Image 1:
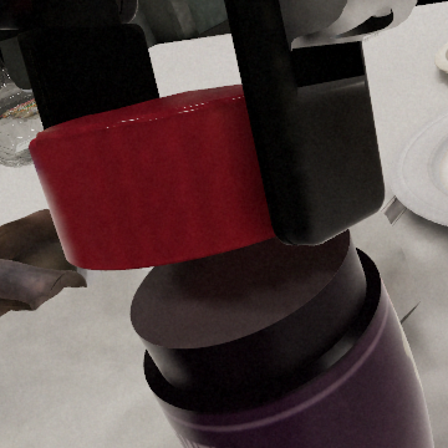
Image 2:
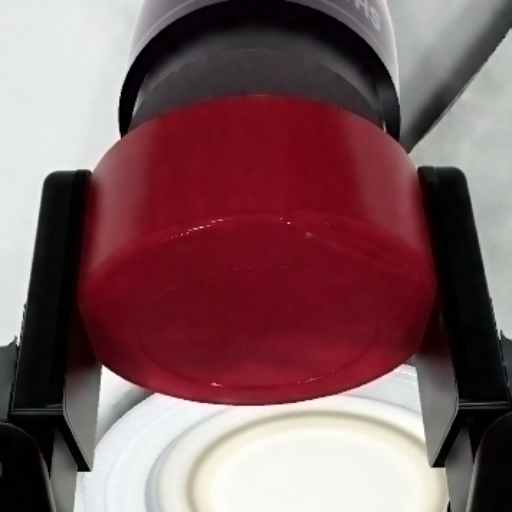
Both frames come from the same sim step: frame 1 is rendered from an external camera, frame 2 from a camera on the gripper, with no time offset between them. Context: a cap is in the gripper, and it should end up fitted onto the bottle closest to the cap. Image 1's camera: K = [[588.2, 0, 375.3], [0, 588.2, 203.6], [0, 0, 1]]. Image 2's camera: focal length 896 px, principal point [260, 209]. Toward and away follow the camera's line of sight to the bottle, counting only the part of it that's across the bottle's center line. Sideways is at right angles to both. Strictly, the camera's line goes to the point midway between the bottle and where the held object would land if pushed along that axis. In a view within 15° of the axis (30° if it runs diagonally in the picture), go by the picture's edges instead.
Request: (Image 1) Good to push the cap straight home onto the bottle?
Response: No. Swing the cap's back end 10 degrees to the left and 12 degrees nearer to the camera, pivoting on its leading end. Then push it straight on.
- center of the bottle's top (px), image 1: [241, 265]
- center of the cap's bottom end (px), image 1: [218, 215]
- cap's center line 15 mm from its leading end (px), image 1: [196, 131]
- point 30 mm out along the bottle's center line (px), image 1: [172, 117]
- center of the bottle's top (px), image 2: [256, 167]
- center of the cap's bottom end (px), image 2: [254, 211]
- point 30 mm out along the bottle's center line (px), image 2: [248, 296]
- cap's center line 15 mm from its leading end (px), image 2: [257, 296]
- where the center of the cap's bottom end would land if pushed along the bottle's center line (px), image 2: [256, 169]
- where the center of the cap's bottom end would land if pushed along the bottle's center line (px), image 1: [241, 264]
